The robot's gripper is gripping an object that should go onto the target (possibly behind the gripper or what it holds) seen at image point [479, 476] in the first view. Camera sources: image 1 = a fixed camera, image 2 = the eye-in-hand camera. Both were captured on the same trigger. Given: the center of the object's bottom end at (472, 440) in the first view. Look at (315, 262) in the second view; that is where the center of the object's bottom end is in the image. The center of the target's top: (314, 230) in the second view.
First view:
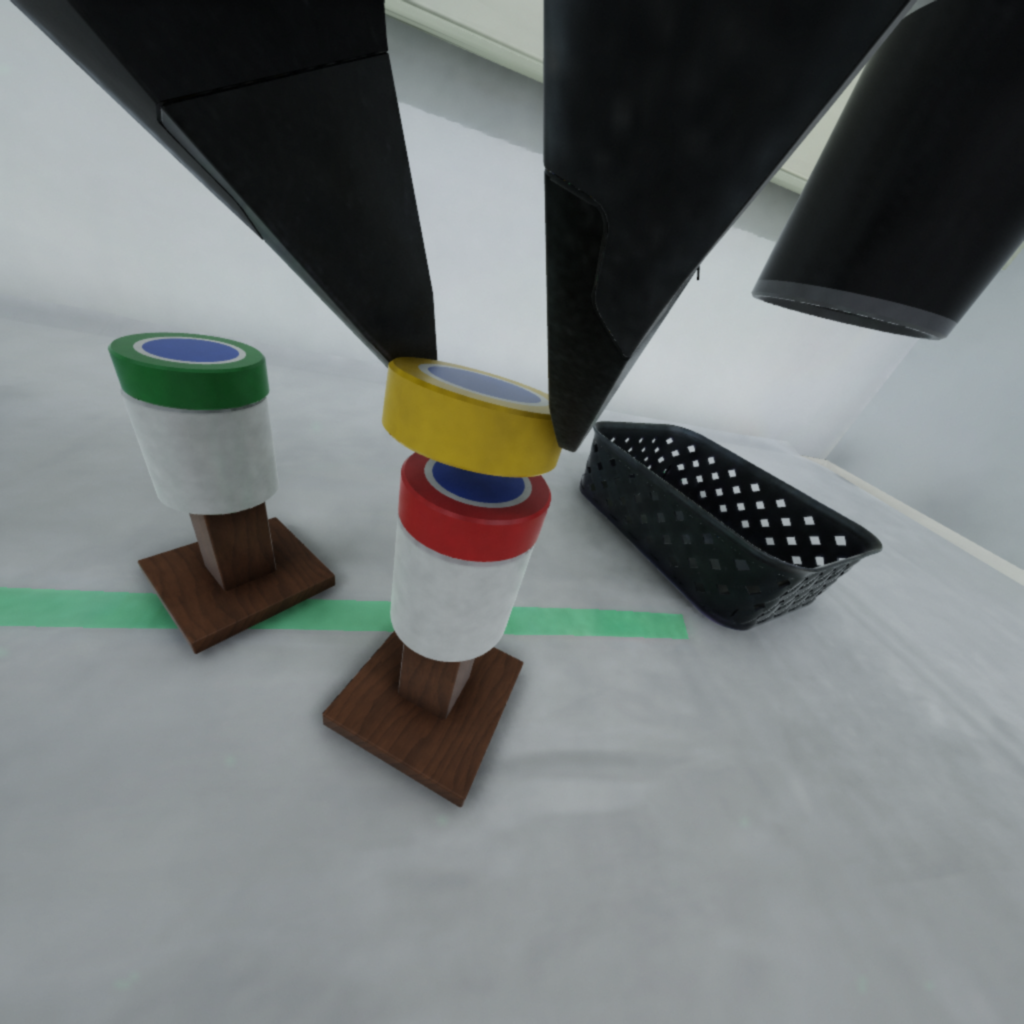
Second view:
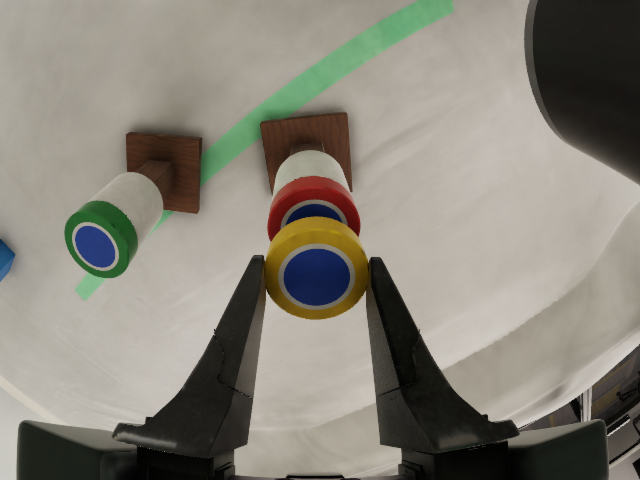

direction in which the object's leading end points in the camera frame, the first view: [-0.27, 0.86, 0.43]

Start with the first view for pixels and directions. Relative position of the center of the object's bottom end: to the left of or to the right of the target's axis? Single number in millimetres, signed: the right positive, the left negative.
-3.4

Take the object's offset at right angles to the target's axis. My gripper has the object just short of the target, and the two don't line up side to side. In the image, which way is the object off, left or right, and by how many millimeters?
Left, 3.4 mm

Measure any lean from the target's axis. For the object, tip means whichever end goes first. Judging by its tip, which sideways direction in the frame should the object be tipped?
Right
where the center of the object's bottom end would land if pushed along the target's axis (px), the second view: (314, 245)
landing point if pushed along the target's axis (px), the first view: (464, 486)
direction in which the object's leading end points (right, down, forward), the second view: [-0.04, -0.41, 0.91]
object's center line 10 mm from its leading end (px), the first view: (482, 397)
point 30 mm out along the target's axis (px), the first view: (503, 361)
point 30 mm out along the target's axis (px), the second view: (317, 272)

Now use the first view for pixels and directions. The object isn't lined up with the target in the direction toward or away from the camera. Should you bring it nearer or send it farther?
Farther

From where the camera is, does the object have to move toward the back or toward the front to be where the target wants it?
back

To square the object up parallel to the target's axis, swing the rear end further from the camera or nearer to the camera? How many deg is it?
7° nearer

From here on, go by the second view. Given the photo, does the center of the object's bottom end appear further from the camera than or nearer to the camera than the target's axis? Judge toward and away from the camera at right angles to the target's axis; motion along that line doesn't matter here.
further
